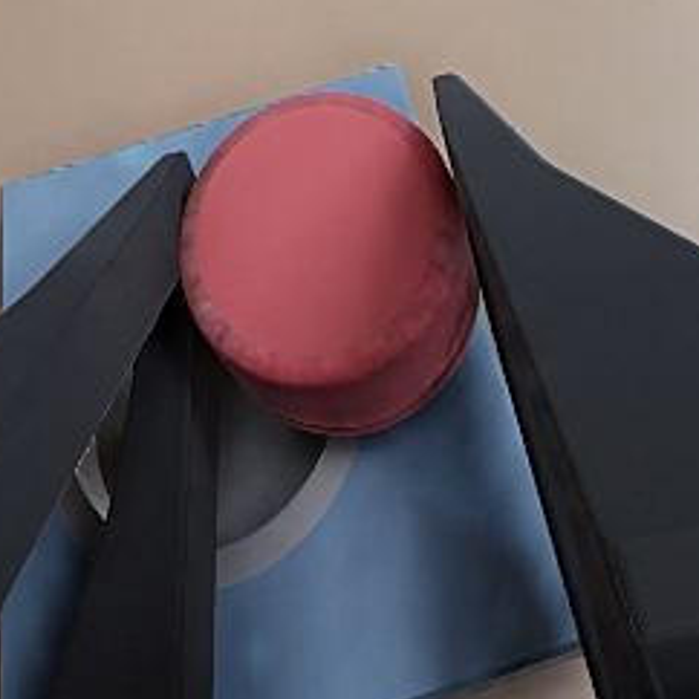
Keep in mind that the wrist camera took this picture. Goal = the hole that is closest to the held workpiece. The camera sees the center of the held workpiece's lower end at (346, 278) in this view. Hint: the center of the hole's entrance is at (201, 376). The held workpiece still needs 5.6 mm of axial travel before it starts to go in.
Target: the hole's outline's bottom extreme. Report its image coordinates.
(187, 554)
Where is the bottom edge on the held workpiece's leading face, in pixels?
(347, 436)
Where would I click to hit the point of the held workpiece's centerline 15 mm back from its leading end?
(319, 230)
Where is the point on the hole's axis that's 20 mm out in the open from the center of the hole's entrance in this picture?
(152, 325)
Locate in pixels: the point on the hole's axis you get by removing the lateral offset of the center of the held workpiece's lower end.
(189, 363)
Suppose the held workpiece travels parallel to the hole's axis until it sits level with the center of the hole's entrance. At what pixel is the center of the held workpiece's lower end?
(352, 293)
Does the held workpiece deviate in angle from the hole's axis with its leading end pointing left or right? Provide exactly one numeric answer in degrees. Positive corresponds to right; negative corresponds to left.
3
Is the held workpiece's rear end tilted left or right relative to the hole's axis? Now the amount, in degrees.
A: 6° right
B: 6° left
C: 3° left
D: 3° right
C
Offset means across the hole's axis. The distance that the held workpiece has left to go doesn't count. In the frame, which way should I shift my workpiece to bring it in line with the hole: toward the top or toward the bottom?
bottom
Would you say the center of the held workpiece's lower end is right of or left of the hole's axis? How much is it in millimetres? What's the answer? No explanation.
Right, 18.6 mm
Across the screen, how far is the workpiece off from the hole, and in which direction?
18.6 mm to the right
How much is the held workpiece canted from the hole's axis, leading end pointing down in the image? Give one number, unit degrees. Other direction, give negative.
1
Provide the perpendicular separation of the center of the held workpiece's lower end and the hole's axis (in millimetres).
20.4 mm
